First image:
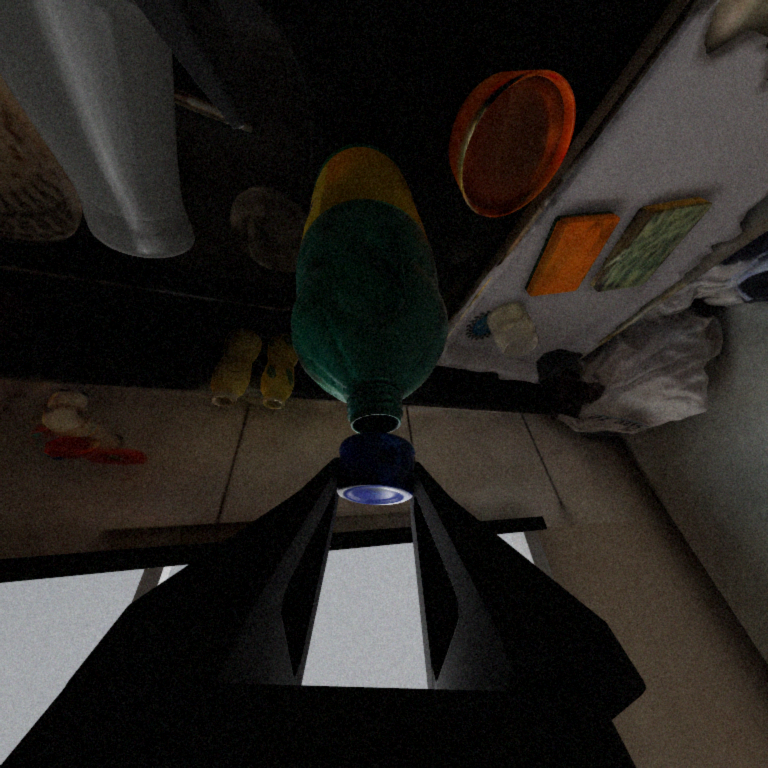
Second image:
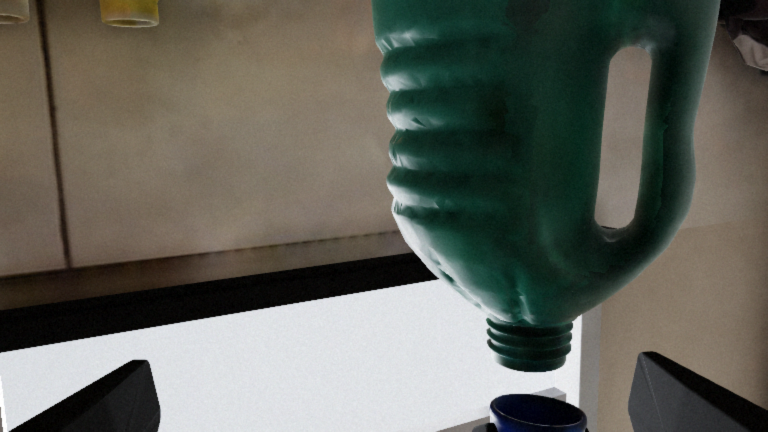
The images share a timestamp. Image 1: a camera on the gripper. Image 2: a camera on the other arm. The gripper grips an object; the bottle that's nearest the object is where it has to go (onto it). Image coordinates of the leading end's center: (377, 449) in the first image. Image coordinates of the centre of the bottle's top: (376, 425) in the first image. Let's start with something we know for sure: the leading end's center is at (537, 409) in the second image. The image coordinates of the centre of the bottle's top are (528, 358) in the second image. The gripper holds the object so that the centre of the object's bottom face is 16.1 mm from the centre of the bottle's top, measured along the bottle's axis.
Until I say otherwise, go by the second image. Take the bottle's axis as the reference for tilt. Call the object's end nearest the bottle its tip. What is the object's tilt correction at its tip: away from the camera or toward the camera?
The tip needs 8° toward the camera.
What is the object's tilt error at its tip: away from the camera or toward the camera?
The tip is off by 8° away from the camera.
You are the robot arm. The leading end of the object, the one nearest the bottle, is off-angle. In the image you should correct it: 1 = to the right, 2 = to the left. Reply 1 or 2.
2
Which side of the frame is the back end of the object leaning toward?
Left
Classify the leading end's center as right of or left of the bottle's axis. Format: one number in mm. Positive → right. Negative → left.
+3.8
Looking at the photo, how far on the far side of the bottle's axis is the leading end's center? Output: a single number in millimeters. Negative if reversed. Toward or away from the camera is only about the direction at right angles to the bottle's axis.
-7.8
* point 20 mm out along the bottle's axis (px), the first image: (378, 463)
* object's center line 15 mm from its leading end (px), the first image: (375, 482)
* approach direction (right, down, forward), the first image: [-0.07, -0.83, 0.56]
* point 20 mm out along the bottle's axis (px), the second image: (527, 408)
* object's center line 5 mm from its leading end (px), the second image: (536, 422)
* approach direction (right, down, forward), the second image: [-0.02, -0.99, -0.16]
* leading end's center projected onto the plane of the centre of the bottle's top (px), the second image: (538, 367)
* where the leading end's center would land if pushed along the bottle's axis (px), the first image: (375, 418)
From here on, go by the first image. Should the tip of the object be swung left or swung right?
It should be swung left.
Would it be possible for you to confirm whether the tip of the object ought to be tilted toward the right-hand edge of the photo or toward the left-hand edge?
It ought to be tilted toward the left-hand edge.
